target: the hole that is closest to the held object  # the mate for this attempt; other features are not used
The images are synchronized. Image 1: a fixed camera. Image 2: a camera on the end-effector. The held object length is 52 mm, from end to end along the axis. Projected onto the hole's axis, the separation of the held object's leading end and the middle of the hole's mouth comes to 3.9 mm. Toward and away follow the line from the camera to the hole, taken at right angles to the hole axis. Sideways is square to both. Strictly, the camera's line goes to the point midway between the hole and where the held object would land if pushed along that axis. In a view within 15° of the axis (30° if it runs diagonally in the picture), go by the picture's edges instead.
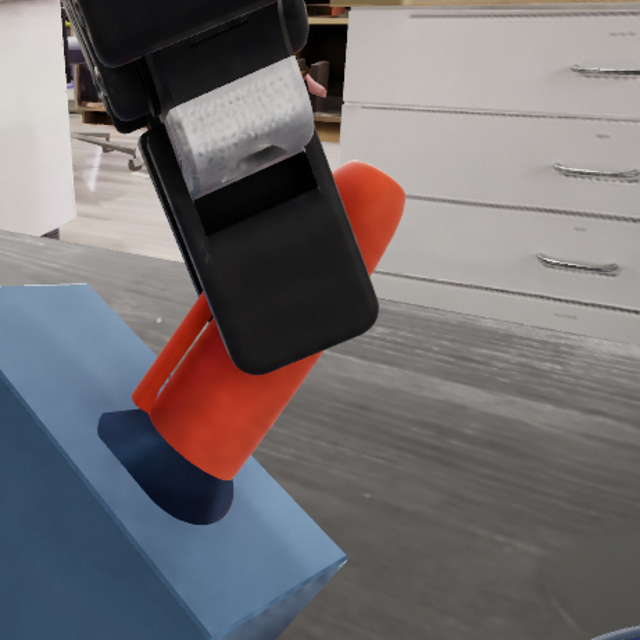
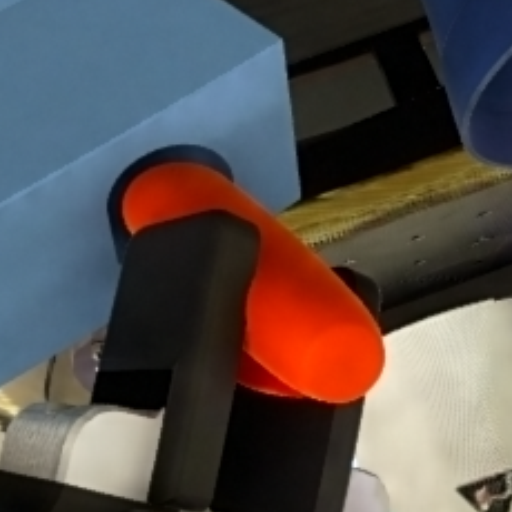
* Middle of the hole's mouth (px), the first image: (174, 458)
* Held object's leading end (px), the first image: (185, 440)
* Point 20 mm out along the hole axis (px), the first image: (236, 367)
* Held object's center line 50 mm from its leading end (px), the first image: (371, 181)
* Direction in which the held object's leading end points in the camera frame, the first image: [-0.56, 0.82, 0.14]
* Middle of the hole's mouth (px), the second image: (170, 201)
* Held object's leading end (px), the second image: (181, 214)
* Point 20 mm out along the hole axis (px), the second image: (241, 270)
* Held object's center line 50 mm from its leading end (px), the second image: (341, 366)
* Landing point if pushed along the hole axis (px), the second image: (168, 201)
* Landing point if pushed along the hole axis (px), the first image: (173, 457)
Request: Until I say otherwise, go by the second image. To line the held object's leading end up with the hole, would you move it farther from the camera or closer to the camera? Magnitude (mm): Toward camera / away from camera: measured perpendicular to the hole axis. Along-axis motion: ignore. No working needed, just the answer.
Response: 0 mm
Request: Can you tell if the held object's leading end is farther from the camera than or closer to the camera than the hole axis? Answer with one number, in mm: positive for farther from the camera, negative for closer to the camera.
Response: 0
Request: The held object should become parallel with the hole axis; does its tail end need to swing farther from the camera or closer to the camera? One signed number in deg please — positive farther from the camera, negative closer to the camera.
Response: 19
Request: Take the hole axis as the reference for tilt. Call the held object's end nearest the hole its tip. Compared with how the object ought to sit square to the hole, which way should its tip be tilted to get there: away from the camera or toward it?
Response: Toward it
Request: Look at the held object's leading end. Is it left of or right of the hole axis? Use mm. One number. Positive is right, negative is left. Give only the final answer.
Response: 0
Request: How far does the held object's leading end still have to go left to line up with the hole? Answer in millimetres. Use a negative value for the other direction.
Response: 0
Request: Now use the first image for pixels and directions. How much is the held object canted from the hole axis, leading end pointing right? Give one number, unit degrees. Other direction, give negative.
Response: -1
